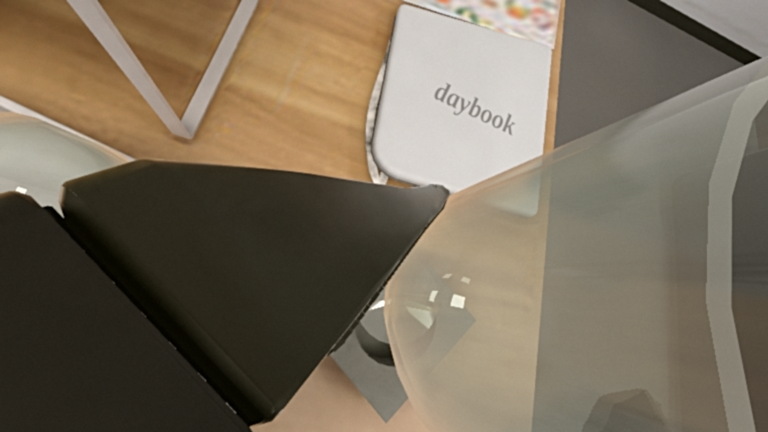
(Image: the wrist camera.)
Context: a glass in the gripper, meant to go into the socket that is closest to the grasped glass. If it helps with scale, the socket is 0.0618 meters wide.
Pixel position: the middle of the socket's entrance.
(396, 320)
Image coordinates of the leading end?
(397, 298)
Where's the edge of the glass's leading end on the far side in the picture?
(438, 306)
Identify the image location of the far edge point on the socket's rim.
(435, 327)
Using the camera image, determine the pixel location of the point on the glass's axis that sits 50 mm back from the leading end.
(420, 301)
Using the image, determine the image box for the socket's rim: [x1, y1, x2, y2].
[354, 276, 436, 366]
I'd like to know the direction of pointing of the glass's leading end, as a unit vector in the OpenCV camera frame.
[-0.21, 0.22, 0.95]
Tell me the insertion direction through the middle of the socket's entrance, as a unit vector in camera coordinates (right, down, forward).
[-0.27, 0.22, 0.94]
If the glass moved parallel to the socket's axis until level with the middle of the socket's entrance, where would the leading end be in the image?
(392, 298)
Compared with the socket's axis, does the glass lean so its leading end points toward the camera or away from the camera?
Away
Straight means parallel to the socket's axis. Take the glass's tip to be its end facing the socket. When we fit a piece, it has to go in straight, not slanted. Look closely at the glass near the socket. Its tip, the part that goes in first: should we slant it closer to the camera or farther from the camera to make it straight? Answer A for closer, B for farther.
A
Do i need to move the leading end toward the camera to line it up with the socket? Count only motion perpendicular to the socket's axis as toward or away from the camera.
No
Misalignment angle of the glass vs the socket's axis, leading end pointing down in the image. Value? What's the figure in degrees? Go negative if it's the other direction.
-1
